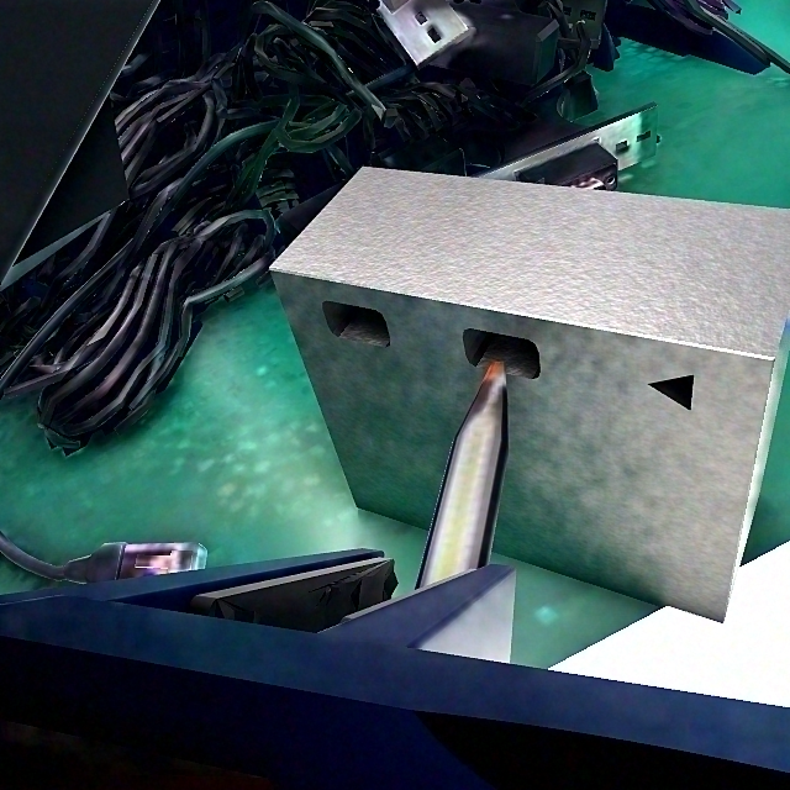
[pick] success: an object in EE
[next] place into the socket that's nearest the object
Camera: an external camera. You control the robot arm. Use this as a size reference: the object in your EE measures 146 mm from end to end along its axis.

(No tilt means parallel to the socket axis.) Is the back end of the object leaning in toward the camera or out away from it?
toward
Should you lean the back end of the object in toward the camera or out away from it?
away
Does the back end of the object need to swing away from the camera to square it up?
Yes
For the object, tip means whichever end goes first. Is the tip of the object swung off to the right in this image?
No.
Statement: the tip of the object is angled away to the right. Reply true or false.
false
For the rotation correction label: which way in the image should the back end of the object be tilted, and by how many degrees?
Left, 13.1°
